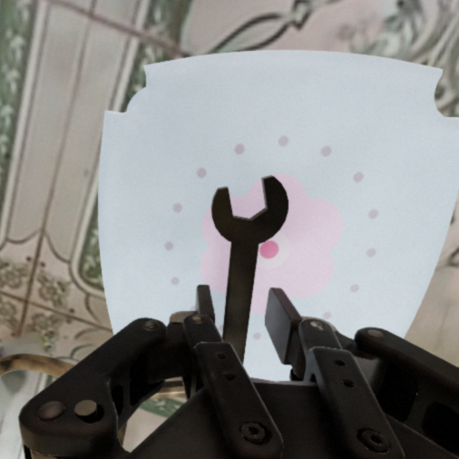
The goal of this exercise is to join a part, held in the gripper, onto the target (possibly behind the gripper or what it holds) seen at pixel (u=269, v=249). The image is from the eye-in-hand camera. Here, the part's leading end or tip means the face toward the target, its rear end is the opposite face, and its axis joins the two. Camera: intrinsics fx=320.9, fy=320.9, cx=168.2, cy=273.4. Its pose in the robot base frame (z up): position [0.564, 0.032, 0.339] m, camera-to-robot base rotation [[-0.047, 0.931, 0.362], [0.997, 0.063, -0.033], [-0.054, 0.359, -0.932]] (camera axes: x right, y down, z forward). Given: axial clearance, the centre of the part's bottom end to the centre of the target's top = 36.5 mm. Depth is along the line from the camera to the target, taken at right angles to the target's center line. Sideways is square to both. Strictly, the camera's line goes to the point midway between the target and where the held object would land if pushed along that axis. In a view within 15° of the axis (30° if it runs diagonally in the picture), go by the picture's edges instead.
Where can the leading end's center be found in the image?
(237, 311)

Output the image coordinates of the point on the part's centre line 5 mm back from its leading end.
(239, 316)

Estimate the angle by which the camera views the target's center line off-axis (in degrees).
22°

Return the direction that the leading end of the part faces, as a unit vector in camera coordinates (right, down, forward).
[0.06, -0.40, 0.92]

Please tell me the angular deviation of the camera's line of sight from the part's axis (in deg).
31°

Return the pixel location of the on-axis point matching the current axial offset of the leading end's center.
(286, 270)

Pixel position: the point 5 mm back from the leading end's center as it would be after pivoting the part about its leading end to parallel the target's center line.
(239, 315)

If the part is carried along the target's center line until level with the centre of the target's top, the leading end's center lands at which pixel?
(229, 284)

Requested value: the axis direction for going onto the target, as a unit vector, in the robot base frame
[0.00, 0.00, -1.00]

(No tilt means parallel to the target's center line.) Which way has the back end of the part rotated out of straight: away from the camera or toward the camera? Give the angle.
Away from the camera, 2°

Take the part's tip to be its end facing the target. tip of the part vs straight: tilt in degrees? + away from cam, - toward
-2°

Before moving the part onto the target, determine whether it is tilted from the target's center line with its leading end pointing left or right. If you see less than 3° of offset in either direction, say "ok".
ok

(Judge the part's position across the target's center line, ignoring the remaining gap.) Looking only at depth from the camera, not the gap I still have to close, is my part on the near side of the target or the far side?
It's on the far side.

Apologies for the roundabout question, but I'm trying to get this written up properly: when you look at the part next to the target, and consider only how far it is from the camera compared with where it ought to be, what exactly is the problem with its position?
It's too far from the camera

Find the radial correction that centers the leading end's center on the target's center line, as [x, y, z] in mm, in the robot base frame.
[-24.9, 21.1, 0.0]

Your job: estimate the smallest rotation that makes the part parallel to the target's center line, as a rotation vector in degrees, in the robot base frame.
[0, -2, 0]

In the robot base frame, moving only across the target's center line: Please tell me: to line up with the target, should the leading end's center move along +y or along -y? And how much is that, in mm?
+y, 21.1 mm
